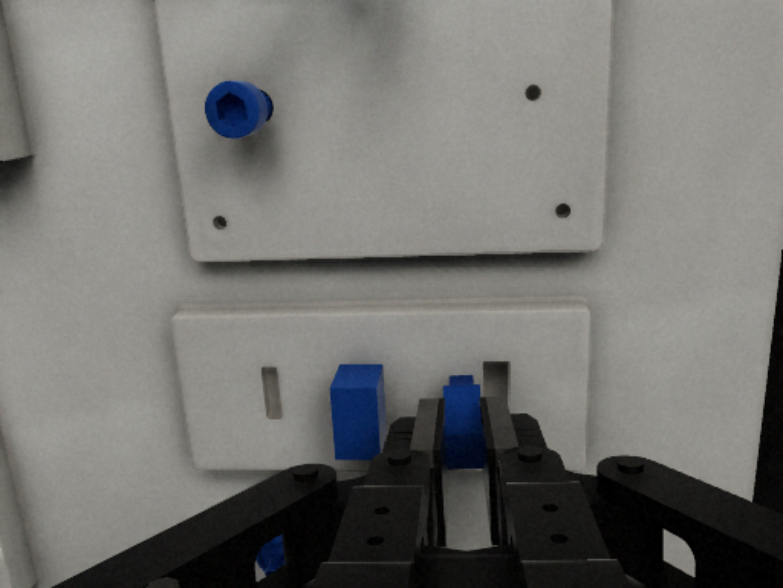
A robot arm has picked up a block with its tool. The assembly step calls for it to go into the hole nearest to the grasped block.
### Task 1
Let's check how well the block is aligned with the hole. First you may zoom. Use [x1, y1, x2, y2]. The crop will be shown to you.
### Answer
[380, 330, 540, 490]
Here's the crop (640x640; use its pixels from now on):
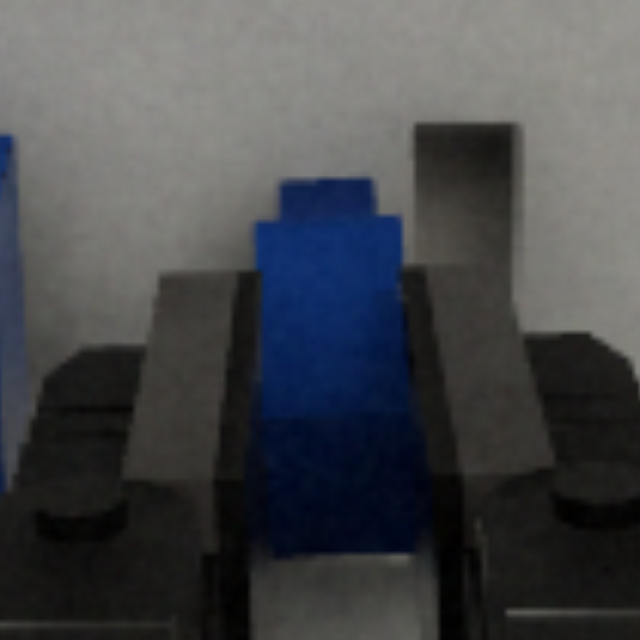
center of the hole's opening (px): [469, 253]
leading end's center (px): [333, 300]
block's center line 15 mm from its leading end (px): [337, 402]
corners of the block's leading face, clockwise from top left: [277, 180], [374, 176], [387, 416], [293, 419]
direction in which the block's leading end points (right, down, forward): [0.08, -0.29, 0.95]
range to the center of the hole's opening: 19.9 cm
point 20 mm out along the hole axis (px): [485, 393]
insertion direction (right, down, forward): [0.09, -0.30, 0.95]
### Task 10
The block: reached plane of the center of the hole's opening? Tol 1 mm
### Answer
yes
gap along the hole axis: 0.2 mm
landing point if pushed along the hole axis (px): [333, 299]
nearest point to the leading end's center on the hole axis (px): [469, 255]
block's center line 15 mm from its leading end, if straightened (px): [334, 404]
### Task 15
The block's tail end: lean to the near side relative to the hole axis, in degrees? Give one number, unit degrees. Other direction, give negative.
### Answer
0
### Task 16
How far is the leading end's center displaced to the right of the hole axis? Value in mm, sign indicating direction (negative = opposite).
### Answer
-9.7
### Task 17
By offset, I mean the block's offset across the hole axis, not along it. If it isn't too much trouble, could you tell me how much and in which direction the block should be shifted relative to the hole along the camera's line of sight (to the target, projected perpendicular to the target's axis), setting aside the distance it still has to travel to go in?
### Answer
2.9 mm toward the camera
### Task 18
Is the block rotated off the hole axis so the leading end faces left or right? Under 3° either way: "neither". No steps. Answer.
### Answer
neither
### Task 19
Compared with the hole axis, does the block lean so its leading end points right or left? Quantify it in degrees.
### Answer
1° left
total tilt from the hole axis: 1°
